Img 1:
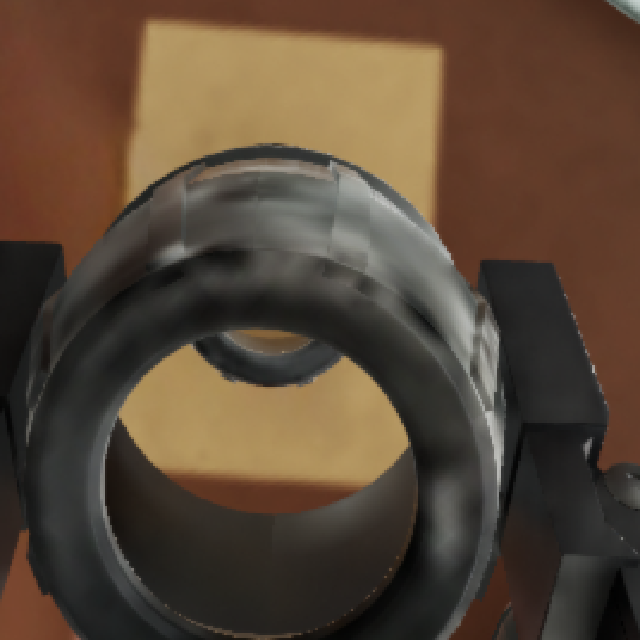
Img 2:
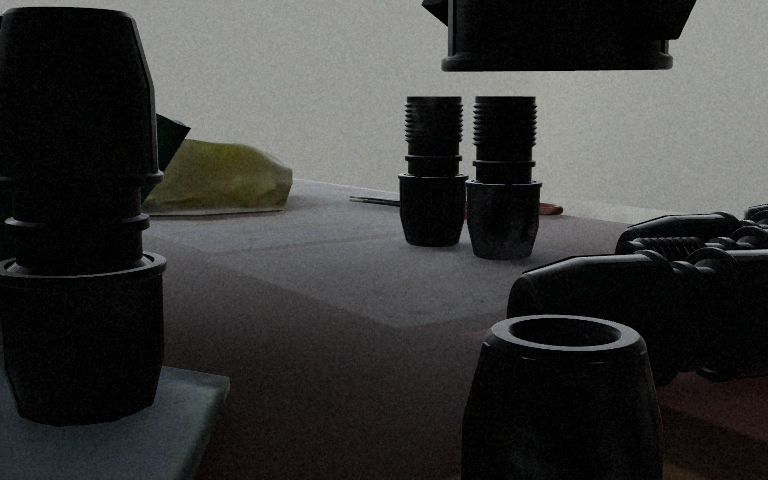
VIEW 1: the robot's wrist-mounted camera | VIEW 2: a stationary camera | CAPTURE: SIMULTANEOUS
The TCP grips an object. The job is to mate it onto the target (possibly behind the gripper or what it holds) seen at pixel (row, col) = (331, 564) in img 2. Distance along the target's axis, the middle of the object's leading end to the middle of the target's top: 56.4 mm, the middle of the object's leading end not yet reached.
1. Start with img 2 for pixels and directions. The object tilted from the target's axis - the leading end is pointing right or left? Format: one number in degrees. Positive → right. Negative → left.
0
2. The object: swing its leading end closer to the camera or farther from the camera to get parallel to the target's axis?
closer
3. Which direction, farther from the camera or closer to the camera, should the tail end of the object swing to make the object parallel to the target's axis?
farther
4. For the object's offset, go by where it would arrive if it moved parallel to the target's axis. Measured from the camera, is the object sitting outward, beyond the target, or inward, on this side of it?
Inward
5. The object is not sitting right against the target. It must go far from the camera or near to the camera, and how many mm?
Far from the camera, by 4.3 mm.
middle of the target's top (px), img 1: (271, 291)
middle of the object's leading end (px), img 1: (270, 343)
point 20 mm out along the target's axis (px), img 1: (271, 318)
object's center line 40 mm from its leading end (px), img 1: (259, 464)
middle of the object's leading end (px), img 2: (554, 70)
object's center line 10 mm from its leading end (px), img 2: (555, 20)
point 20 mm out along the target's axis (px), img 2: (567, 241)
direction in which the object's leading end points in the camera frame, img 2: [0.01, 0.98, 0.18]
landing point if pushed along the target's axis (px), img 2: (546, 335)
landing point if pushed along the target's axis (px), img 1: (270, 258)
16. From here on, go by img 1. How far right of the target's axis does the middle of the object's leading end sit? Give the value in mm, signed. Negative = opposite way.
-0.2
